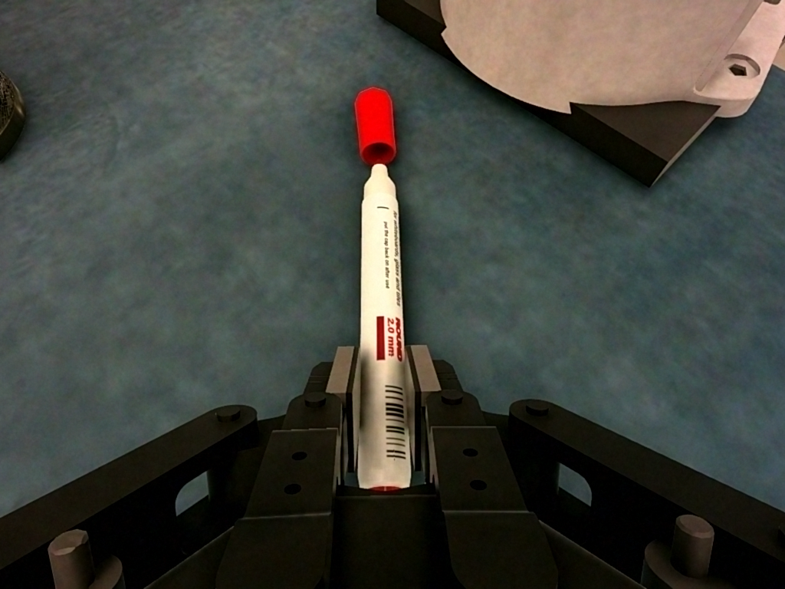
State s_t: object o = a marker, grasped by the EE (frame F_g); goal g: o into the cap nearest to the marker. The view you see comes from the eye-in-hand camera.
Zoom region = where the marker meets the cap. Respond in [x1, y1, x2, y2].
[320, 100, 440, 220]
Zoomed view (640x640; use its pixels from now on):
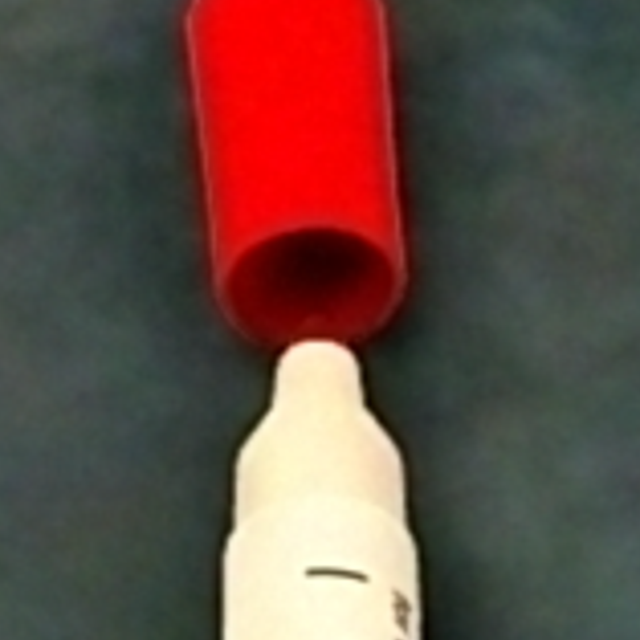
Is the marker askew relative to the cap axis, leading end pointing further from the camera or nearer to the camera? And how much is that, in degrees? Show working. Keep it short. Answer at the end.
Leading end at (316, 319)
20 mm back along its center line: (319, 500)
If it were straight, that would be at (336, 515)
The difference has a component of 15.2 px nearer to the camera
At about 8.18 px/mm, that's 15.2 / 8.18 = 1.9 mm
Its tail end leans asin(1.9 / 20) = 5° that way, so its leading end points further from the camera
So: further, 5°
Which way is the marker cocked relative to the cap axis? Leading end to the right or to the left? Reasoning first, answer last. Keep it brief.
Leading end at (316, 319)
20 mm back along its center line: (319, 500)
If it were straight, that would be at (336, 515)
The difference has a component of 14.6 px to the left
At about 12.88 px/mm, that's 14.6 / 12.88 = 1.1 mm
Its tail end leans asin(1.1 / 20) = 3° that way, so its leading end points to the right
So: right
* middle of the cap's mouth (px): (311, 288)
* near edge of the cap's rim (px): (305, 229)
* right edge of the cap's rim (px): (392, 280)
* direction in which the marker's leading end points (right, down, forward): [-0.03, -0.84, 0.54]
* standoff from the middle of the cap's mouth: 3.5 mm
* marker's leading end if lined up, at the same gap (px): (314, 321)
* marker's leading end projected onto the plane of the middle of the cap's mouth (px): (313, 286)
